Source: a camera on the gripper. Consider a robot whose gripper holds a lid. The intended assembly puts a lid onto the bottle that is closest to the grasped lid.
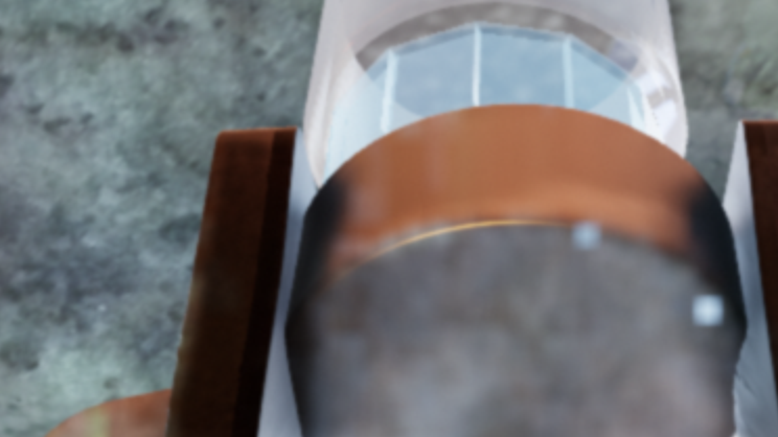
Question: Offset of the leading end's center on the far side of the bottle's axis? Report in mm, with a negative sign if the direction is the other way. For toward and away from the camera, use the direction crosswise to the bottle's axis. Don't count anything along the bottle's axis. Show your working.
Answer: Leading end at (517, 272), bottle at (496, 237)
Gap along the axis ≈ 7.2 mm
Pushed straight on, it lands at (516, 220)
Its miss has a component of 16.6 px toward the camera
Scale that way ≈ 6.89 px/mm
Offset = 16.6 / 6.89 = 2.4 mm
Final answer: -2.4
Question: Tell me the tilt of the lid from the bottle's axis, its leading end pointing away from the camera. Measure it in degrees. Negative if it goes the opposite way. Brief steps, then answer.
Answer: If it were straight, the lid would be seen about 47° from end-on
It's seen about 45° from end-on
Its back end leans 47 - 45 = 2° toward the camera, so its leading end points away from the camera
Final answer: 2
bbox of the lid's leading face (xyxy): [294, 99, 734, 412]
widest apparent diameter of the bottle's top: 356 px
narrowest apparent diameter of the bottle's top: 250 px
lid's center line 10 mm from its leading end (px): (517, 350)
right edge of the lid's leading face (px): (733, 271)
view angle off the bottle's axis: 45°
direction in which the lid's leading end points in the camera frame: [-0.06, -0.65, 0.76]
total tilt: 2°
